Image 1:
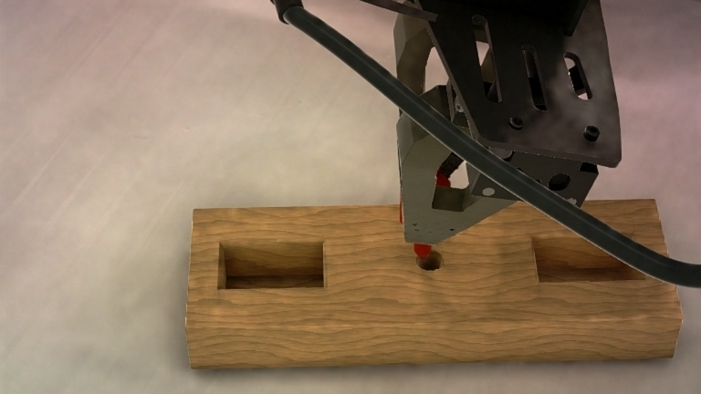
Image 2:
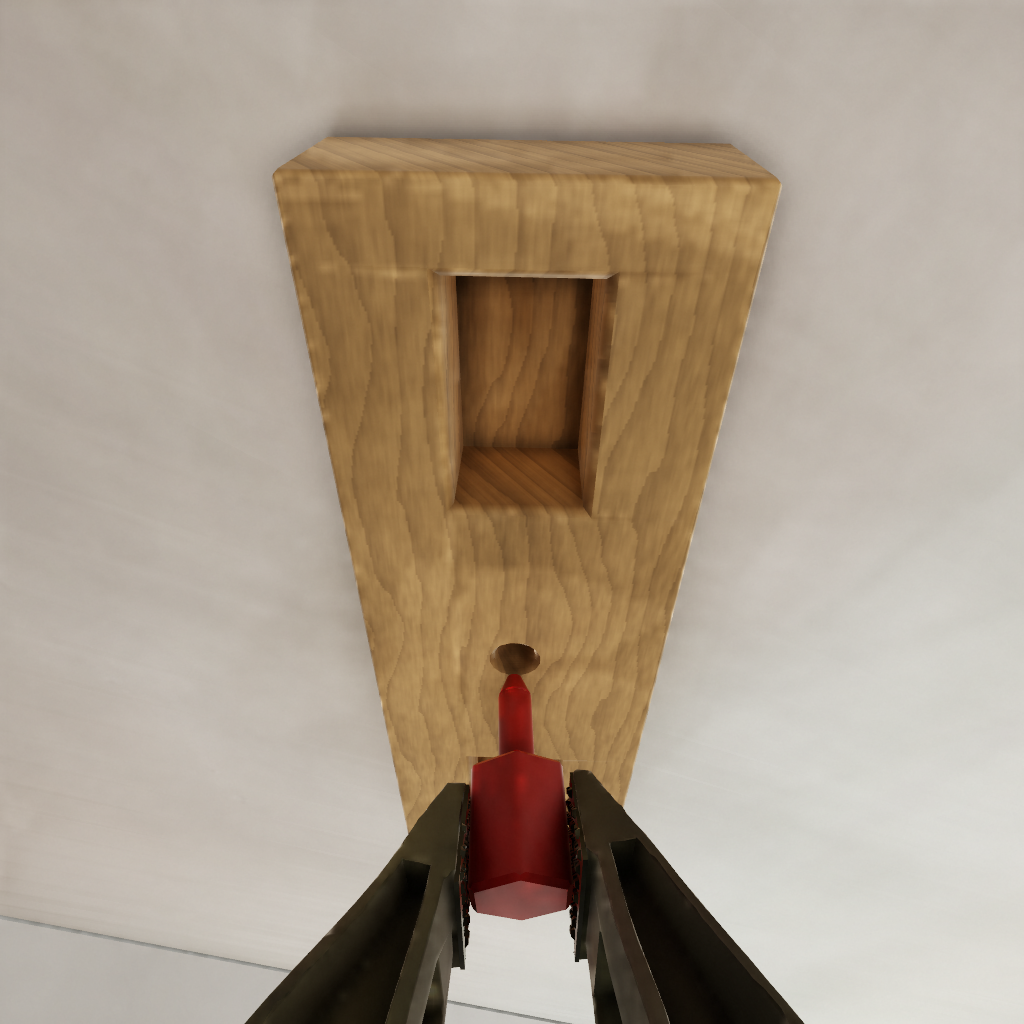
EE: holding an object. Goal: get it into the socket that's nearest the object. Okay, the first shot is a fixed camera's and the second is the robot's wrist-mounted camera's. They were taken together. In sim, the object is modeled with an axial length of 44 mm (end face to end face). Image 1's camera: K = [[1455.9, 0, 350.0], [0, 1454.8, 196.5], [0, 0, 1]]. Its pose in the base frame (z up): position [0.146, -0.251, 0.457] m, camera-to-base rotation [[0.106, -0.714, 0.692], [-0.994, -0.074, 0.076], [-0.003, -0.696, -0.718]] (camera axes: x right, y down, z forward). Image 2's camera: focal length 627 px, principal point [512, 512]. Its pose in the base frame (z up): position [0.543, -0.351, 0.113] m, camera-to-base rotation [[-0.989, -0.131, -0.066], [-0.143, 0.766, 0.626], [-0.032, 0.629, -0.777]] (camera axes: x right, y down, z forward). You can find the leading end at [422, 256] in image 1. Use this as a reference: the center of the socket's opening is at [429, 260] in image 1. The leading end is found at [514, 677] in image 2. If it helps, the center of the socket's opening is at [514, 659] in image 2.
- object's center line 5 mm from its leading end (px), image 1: [422, 248]
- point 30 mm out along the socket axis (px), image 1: [432, 207]
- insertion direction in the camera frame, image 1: [0.00, 0.70, 0.72]
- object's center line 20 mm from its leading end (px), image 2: [516, 763]
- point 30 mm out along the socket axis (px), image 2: [510, 793]
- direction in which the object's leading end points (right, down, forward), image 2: [-0.02, -0.63, 0.77]
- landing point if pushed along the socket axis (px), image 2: [514, 668]
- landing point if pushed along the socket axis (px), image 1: [422, 260]
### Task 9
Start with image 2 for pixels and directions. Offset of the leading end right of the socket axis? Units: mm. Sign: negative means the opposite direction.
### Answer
0.0
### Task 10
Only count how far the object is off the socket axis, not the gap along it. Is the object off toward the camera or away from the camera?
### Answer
away from the camera
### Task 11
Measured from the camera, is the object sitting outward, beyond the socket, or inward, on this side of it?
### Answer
Outward
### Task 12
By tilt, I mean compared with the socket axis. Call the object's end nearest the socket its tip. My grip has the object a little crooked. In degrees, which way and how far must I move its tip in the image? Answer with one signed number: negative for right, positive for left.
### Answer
-3°
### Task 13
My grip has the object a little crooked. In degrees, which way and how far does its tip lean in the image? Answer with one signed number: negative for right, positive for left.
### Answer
3°
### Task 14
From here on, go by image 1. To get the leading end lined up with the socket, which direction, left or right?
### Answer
right
